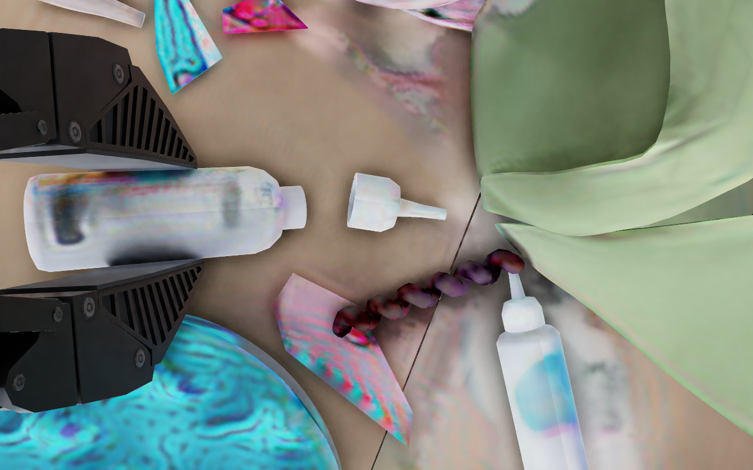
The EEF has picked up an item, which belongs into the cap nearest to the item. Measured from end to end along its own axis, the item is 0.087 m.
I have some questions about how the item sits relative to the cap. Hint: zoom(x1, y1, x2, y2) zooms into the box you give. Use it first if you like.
zoom(100, 70, 380, 350)
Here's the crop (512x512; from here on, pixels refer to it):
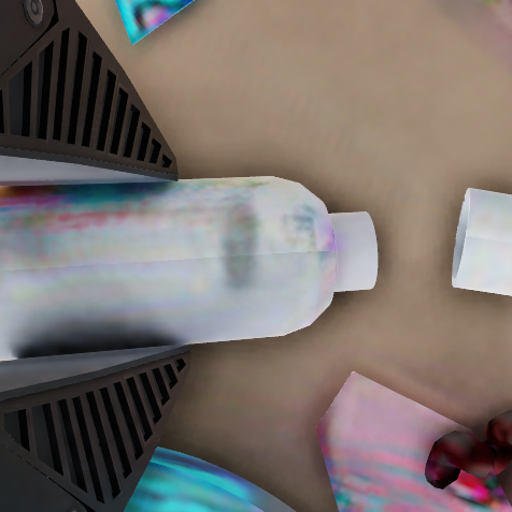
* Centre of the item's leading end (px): [367, 250]
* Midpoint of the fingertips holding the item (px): [112, 267]
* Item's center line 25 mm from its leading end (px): [240, 258]
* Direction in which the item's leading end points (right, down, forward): [0.93, -0.08, 0.36]
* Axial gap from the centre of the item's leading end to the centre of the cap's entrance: 17.5 mm
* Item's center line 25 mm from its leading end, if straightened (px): [240, 230]
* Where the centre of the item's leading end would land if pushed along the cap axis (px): [454, 263]
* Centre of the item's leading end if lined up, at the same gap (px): [372, 223]
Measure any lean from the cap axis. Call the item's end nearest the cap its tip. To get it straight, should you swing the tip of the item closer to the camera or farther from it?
closer
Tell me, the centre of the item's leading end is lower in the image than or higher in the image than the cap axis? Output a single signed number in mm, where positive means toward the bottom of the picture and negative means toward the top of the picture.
+5.4
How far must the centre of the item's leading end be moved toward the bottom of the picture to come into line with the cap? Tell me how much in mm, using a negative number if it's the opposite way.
-5.4
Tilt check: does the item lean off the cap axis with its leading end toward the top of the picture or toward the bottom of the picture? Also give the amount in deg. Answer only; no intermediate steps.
Up, 12 degrees
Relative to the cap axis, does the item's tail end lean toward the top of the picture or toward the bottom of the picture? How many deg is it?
Down, 12 degrees
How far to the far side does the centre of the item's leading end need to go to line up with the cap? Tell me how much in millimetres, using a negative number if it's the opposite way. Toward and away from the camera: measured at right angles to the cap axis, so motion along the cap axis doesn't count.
-5.2
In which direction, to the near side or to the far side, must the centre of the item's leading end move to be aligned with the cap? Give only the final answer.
Near side
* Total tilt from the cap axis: 18 degrees
